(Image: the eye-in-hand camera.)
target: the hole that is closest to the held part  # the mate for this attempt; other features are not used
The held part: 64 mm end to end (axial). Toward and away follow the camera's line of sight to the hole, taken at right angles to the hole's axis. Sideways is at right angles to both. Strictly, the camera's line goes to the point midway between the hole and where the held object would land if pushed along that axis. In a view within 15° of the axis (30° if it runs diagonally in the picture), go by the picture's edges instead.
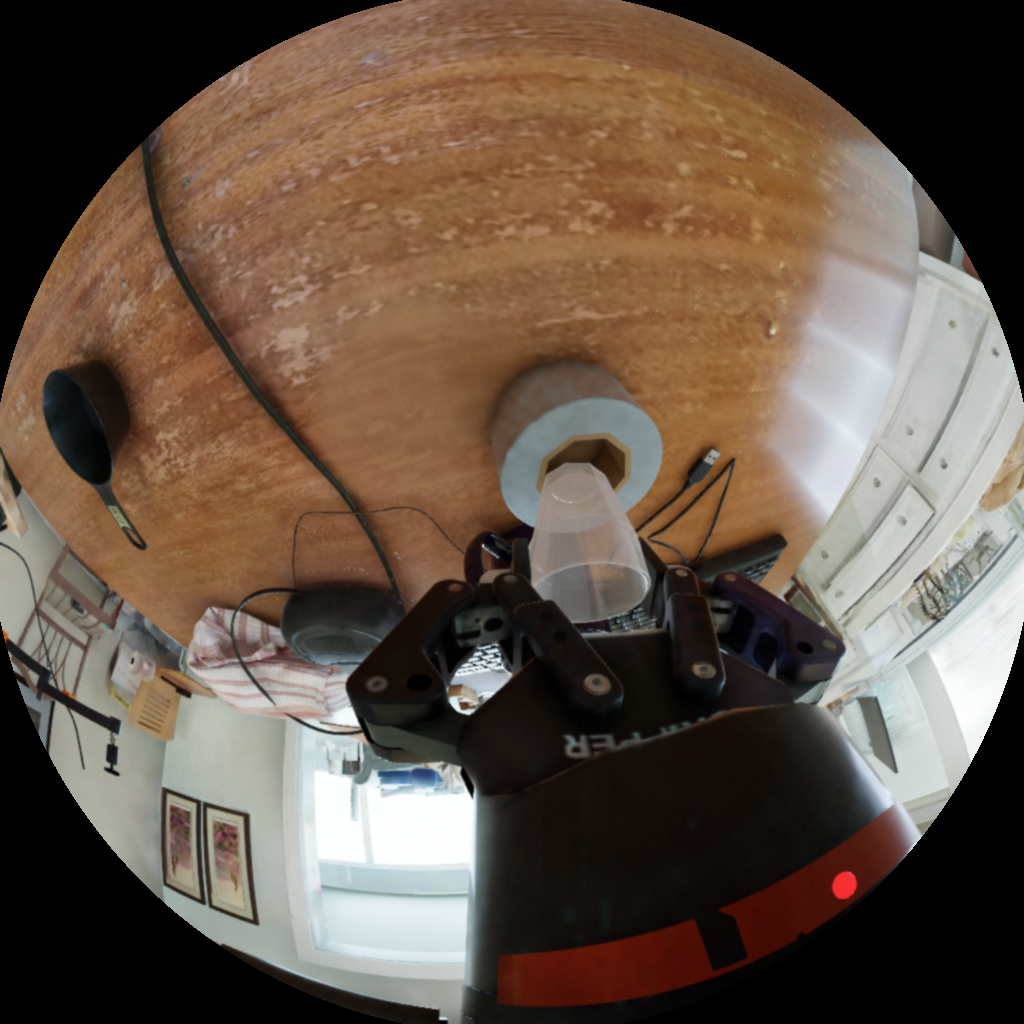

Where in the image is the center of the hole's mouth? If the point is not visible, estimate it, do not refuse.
(585, 475)

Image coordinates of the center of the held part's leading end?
(574, 486)

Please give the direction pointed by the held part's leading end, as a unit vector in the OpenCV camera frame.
[0.01, -0.74, 0.67]

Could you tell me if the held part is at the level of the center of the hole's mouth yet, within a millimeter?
no

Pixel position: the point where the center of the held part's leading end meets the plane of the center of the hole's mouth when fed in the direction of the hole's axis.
(569, 475)

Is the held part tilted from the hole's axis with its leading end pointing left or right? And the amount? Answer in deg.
9° right

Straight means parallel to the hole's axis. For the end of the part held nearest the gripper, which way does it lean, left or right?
left

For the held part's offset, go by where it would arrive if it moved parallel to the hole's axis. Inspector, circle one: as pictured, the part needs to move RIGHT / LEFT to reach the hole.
Right

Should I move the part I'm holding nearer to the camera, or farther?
I should move it farther.

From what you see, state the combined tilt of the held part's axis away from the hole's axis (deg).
9
